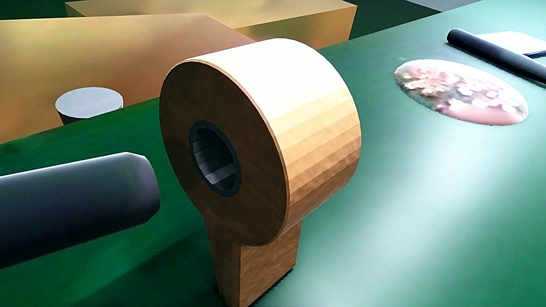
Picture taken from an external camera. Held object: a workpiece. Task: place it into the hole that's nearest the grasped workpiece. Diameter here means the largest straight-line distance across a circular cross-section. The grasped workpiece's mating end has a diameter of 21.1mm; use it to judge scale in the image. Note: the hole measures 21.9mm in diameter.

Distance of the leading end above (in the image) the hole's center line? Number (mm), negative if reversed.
1.7

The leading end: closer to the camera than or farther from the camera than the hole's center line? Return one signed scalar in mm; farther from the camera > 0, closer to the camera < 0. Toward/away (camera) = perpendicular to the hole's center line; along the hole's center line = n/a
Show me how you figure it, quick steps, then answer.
Leading end at x=148, y=184, hole at x=213, y=159
Gap along the axis ≈ 21.6 mm
Pushed straight in, it lands at x=207, y=157
Its miss has a component of 4.7 px farther from the camera
Scale that way ≈ 1.52 px/mm
Offset = 4.7 / 1.52 = 3.1 mm
Answer: 3.1

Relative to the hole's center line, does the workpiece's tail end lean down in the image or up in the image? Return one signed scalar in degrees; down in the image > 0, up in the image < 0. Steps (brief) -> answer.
Leading end at x=148, y=184
20 mm back along its center line: x=72, y=204
If it were straight, that would be at x=78, y=217
The difference has a component of 14.3 px up in the image
At about 3.85 px/mm, that's 14.3 / 3.85 = 3.7 mm
Its tail end leans asin(3.7 / 20) = 11° that way, so its leading end points down in the image
Answer: -11
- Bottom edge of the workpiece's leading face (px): x=157, y=215
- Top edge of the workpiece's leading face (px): x=139, y=153
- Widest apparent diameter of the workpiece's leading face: 64 px
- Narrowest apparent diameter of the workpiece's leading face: 19 px
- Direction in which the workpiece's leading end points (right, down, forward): [0.78, -0.20, 0.59]
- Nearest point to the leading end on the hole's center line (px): x=154, y=188
